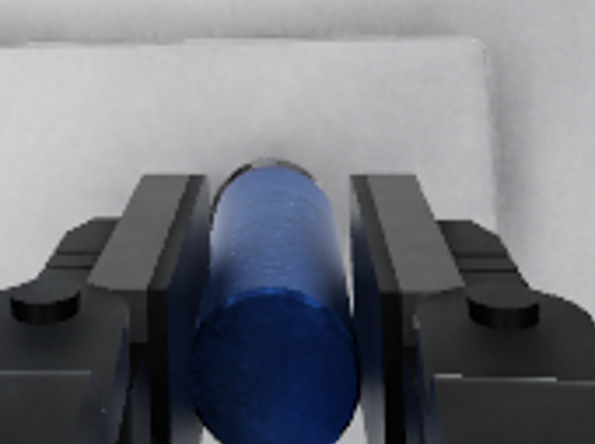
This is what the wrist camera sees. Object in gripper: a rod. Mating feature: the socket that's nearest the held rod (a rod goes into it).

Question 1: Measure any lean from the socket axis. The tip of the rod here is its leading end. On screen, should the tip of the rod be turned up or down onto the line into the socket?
down
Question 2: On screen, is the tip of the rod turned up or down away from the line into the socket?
up
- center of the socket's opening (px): (271, 225)
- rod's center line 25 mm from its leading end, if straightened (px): (304, 264)
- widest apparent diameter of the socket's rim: 133 px
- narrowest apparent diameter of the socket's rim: 123 px
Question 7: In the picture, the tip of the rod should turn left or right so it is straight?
left
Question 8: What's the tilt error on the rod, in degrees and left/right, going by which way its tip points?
7.8° right
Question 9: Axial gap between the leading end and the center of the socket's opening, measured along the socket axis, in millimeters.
Unclear when looking along the axis: probably 0 to 9 mm. A side view would help.
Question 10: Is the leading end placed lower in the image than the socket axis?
no
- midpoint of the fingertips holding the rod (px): (280, 293)
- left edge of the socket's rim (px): (207, 226)
